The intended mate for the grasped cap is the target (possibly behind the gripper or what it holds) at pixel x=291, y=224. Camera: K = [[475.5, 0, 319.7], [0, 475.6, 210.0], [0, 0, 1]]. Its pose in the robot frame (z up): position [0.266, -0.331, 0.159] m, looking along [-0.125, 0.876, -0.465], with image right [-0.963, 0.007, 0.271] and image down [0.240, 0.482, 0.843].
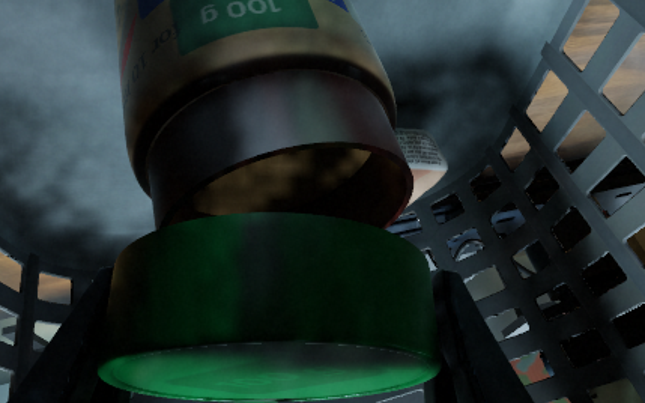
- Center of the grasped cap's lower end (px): (276, 284)
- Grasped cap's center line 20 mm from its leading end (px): (274, 378)
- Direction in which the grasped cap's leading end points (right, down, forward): [-0.03, -0.87, 0.48]
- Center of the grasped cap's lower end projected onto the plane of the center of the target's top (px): (264, 238)
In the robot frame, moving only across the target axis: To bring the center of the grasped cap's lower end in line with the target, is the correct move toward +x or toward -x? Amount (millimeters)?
-x, 6.7 mm
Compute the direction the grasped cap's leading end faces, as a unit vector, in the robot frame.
[-0.24, 0.00, -0.97]
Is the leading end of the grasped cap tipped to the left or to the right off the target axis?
Right
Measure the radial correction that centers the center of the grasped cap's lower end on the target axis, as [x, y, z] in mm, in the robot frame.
[-6.7, -3.2, 0.0]
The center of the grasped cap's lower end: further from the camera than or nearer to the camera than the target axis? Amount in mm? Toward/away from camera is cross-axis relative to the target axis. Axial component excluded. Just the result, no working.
Further, 3.0 mm
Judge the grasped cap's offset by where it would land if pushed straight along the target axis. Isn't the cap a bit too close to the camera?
No
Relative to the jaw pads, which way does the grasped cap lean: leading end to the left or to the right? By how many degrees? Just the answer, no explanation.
Left, 0.7°
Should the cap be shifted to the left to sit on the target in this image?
No
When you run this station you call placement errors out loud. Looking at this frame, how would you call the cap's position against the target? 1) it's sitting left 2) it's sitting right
1
